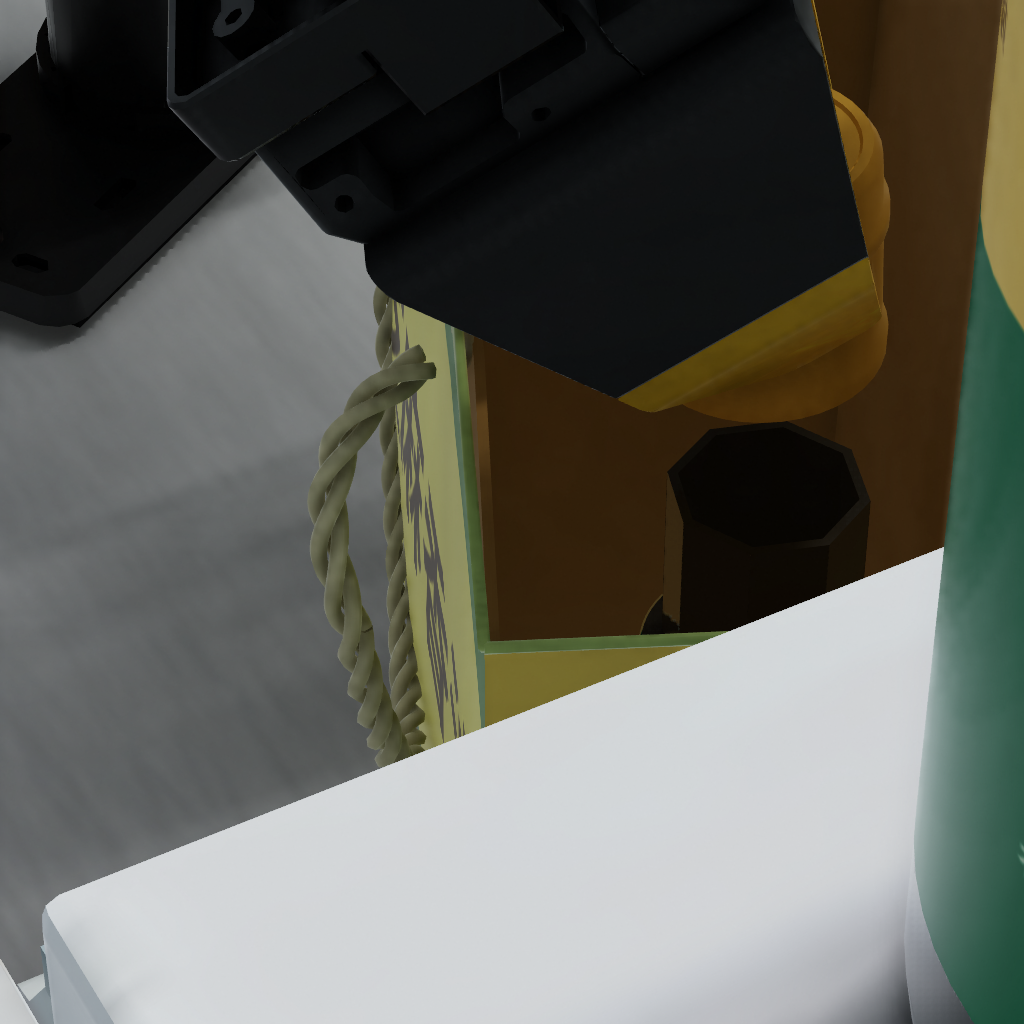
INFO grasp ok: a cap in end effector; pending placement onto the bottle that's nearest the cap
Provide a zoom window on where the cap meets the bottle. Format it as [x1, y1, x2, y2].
[490, 180, 980, 670]
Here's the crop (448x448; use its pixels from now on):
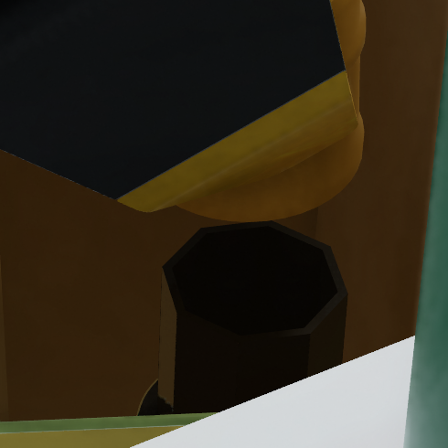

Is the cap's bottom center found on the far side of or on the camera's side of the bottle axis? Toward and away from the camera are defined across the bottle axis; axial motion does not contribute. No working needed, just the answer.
Far side

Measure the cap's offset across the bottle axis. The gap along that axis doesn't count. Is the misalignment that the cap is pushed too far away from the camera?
Yes

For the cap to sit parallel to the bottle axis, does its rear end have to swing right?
Yes
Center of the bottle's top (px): (254, 279)
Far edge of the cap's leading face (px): (253, 76)
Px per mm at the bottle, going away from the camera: 4.4
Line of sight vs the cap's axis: 50°
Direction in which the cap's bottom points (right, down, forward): [0.06, 0.74, 0.68]
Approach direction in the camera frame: [0.00, 0.74, 0.67]
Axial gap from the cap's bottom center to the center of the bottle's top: 0.0203 m
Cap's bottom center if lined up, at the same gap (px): (261, 177)
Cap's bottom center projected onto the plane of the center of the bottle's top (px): (243, 249)
